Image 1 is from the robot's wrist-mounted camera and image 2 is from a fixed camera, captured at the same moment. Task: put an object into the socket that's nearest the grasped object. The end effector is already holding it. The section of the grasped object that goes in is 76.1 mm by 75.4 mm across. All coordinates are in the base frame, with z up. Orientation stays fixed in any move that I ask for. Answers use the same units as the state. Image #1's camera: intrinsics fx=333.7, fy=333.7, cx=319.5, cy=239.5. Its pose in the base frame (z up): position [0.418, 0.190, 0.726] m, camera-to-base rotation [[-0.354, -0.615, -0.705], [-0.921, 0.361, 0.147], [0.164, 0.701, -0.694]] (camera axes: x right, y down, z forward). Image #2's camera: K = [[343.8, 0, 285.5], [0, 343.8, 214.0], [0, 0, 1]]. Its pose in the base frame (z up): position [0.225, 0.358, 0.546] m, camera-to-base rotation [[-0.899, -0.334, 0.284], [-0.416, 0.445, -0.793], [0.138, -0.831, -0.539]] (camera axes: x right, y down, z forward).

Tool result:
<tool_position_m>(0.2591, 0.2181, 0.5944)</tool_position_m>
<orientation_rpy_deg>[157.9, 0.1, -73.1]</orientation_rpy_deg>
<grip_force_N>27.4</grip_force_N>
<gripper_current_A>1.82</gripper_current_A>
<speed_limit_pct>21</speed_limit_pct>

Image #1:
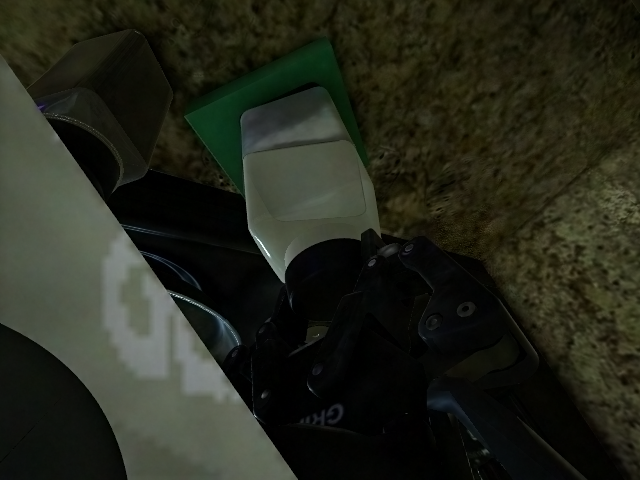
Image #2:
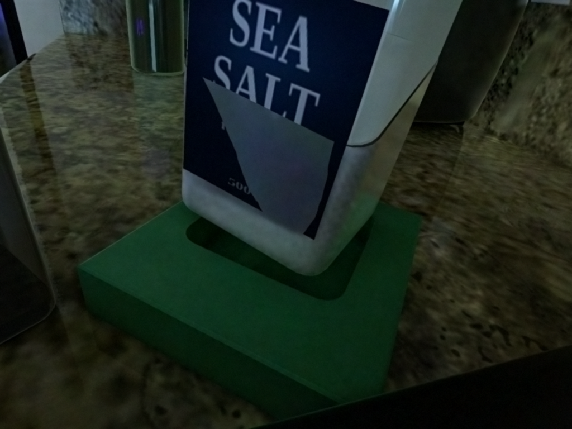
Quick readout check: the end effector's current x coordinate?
0.2591

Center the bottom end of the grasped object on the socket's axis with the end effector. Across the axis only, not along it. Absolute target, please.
(0.2547, 0.2194, 0.5944)

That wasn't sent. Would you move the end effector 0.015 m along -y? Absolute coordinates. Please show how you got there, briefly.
Now at (0.2591, 0.2181, 0.5944)
Move by (0.0000, -0.0150, 0.0000)
x: 0.2591 + 0.0000 = 0.2591
y: 0.2181 - 0.0150 = 0.2031
z: 0.5944 + 0.0000 = 0.5944
So: (0.2591, 0.2031, 0.5944)
